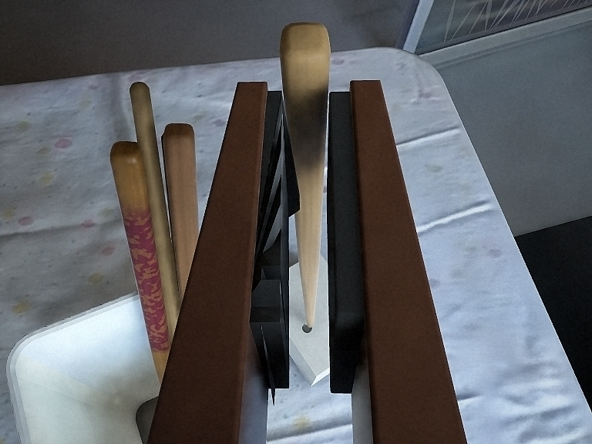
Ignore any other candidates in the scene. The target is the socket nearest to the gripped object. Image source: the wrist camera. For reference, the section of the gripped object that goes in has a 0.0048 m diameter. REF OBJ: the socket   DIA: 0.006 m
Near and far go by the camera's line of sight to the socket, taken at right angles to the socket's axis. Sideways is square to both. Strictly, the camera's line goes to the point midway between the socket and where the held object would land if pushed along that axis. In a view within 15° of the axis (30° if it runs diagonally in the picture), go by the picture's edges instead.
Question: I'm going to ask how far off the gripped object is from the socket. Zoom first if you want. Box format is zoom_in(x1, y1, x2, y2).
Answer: zoom_in(250, 270, 350, 370)
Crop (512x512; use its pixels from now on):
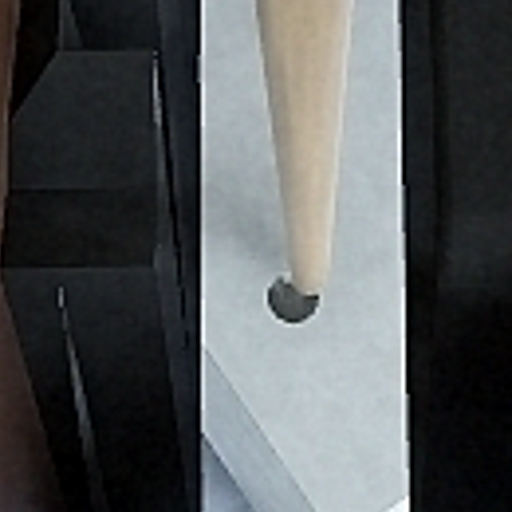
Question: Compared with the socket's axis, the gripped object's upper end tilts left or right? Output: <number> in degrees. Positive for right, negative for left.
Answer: -3
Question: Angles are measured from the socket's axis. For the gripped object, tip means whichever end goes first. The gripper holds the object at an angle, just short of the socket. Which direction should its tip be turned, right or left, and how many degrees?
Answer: Left, 3 degrees
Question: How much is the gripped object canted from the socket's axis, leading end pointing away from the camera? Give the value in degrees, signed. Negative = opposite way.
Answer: 8
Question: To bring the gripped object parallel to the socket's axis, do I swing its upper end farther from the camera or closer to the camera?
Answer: Farther
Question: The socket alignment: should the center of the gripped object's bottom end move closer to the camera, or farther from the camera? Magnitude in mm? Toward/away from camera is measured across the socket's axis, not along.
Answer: 2.1 mm closer
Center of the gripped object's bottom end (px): x=309, y=277
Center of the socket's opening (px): x=293, y=297
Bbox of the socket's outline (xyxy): [267, 272, 318, 323]
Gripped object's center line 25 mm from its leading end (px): x=308, y=240
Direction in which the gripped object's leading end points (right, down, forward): [0.03, 0.35, 0.94]
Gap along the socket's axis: 3.3 mm
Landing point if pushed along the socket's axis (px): x=306, y=284
